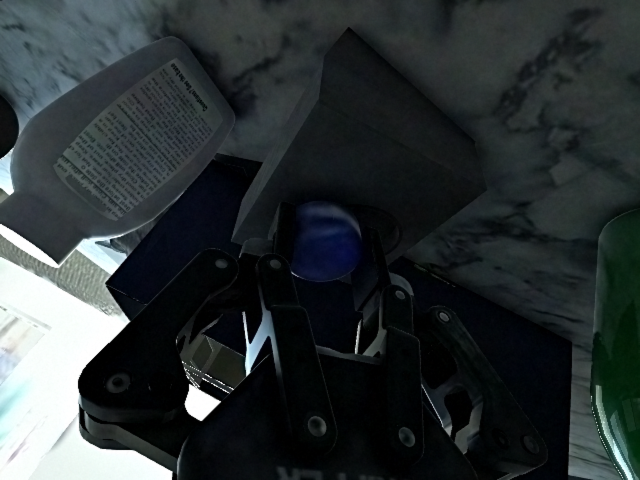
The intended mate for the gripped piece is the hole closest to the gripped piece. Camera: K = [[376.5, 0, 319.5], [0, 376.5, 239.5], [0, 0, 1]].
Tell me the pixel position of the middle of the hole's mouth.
(355, 235)
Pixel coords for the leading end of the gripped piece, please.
(320, 232)
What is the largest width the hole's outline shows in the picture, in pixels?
86 px
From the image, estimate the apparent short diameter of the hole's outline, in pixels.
53 px
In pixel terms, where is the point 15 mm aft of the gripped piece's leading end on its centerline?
(320, 253)
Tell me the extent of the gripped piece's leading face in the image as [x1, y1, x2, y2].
[280, 200, 359, 259]
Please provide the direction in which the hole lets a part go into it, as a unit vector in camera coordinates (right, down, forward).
[0.07, -0.79, 0.61]
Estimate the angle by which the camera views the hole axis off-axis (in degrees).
51°
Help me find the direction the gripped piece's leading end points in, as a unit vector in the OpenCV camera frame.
[-0.02, -0.66, 0.75]
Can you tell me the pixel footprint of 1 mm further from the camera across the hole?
1.2
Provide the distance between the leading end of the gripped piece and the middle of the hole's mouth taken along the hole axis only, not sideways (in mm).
7 mm
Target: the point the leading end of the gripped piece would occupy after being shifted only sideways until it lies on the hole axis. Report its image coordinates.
(355, 246)
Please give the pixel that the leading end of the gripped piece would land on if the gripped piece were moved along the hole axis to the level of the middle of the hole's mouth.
(321, 221)
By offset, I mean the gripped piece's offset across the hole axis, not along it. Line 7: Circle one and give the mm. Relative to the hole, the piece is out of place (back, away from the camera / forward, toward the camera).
Forward, toward the camera, 10 mm
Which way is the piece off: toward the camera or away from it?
Toward the camera, 10 mm.
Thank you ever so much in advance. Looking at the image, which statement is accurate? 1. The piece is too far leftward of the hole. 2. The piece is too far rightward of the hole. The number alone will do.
1
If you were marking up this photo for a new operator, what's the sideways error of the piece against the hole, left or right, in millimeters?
Left, 18 mm
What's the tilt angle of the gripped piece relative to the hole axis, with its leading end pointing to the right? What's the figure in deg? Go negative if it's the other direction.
-5
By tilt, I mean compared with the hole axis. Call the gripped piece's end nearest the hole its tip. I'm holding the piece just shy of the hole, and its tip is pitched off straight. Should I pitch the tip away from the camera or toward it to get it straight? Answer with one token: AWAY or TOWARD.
TOWARD
